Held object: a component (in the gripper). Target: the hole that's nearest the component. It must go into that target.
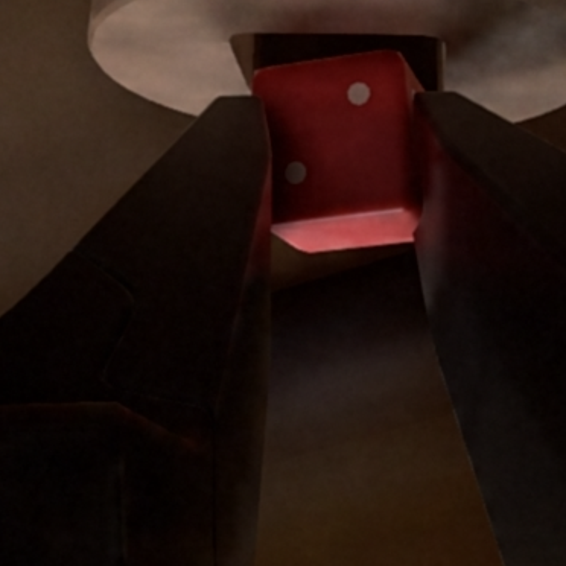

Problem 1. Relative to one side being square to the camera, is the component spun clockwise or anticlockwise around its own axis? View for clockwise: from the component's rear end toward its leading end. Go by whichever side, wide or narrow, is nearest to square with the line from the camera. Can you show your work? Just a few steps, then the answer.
Across its leading end, its midline runs from [268, 88] to [415, 66]
Square to the camera, that would run from [265, 83] to [417, 71]
So it's rolled about 13° anticlockwise
Final answer: anticlockwise
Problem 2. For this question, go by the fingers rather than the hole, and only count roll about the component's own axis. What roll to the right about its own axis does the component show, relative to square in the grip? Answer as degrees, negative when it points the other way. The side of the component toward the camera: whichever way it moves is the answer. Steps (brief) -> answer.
Across its leading end, its midline runs from [268, 88] to [415, 66]
Square in the fingers, that would run from [264, 80] to [416, 74]
So it's rolled about 20° to the left
Final answer: -20
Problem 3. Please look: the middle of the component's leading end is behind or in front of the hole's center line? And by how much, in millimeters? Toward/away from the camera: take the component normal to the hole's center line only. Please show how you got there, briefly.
Leading end at [340, 77], hole at [340, 69]
Gap along the axis ≈ 0.9 mm
Pushed straight in, it lands at [341, 67]
Its miss has a component of 1.5 px toward the viewer
Scale that way ≈ 3.46 px/mm
Offset = 1.5 / 3.46 = 0.4 mm
Final answer: in front, 0.4 mm
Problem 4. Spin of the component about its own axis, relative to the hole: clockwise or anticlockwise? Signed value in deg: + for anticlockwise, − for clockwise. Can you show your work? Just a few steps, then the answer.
Across its leading end, its midline runs from [268, 88] to [415, 66]
Matched to the hole, that would run from [265, 84] to [417, 70]
So it's rolled about 10° anticlockwise
Final answer: 10
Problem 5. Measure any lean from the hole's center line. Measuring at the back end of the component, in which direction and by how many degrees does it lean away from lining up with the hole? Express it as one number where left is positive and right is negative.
-6°
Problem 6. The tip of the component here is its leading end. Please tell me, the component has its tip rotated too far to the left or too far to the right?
Too far to the left.
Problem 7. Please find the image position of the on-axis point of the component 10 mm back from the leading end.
[350, 186]
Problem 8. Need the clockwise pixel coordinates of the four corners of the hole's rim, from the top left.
[224, 32], [446, 34], [444, 102], [252, 98]
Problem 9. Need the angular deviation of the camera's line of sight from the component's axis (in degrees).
71°
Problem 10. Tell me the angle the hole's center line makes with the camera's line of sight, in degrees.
72°
